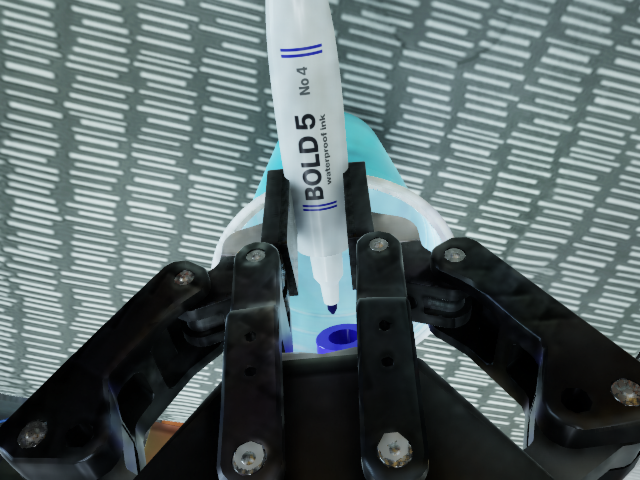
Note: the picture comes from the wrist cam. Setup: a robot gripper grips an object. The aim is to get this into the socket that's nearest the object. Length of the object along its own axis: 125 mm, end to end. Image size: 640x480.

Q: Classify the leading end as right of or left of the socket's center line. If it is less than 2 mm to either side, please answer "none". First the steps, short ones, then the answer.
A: Leading end at (333, 314), socket at (343, 337)
Gap along the axis ≈ 8.3 mm
Pushed straight in, it lands at (334, 330)
Its miss has a component of 8.2 px left
Scale that way ≈ 2.48 px/mm
Offset = 8.2 / 2.48 = 3.3 mm
=> Left

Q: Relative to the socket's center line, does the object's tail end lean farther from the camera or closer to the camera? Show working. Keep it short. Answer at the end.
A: Leading end at (333, 314)
50 mm back along its center line: (321, 217)
If it were straight, that would be at (321, 203)
The difference has a component of 12.0 px closer to the camera
At about 1.37 px/mm, that's 12.0 / 1.37 = 8.8 mm
Its tail end leans asin(8.8 / 50) = 10° that way, so its leading end points farther from the camera
=> Closer

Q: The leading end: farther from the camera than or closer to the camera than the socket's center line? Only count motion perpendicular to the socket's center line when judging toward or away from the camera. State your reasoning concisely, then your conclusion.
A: Leading end at (333, 314), socket at (343, 337)
Gap along the axis ≈ 8.3 mm
Pushed straight in, it lands at (334, 330)
Its miss has a component of 7.9 px farther from the camera
Scale that way ≈ 1.65 px/mm
Offset = 7.9 / 1.65 = 4.8 mm
=> Farther
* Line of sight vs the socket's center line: 49 degrees
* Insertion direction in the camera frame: [0.09, 0.85, 0.52]
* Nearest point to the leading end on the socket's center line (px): (342, 320)
